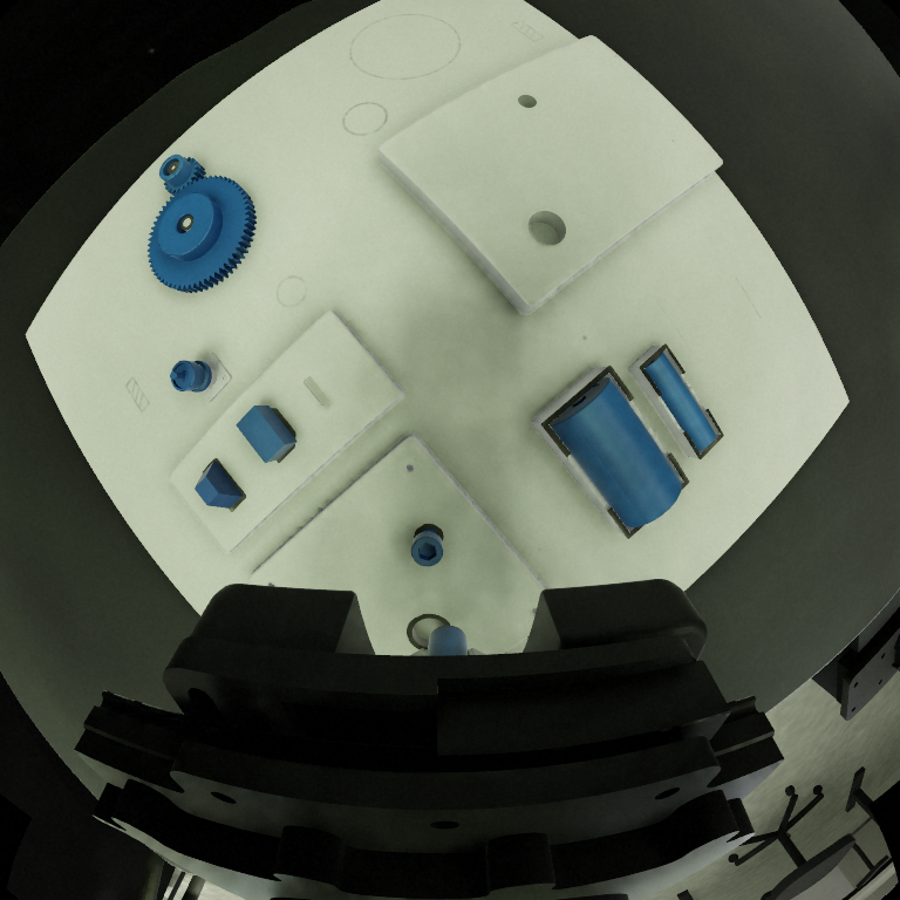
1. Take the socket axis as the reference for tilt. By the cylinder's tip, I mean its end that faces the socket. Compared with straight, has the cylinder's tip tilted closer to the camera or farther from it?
Farther from the camera.
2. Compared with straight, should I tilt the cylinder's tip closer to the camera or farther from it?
Closer to the camera.
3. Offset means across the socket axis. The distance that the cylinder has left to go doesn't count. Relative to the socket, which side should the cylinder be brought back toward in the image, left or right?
Left
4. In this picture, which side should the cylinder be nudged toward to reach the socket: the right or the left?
It should be nudged toward the left.
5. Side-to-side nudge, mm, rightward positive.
-8.1 mm
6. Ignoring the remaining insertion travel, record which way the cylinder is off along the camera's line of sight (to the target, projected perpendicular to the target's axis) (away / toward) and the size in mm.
Toward, 8.6 mm
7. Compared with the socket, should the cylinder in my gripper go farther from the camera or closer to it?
It should go farther from the camera.
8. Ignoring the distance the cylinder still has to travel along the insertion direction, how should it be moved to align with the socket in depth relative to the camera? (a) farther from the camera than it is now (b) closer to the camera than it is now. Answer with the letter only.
a
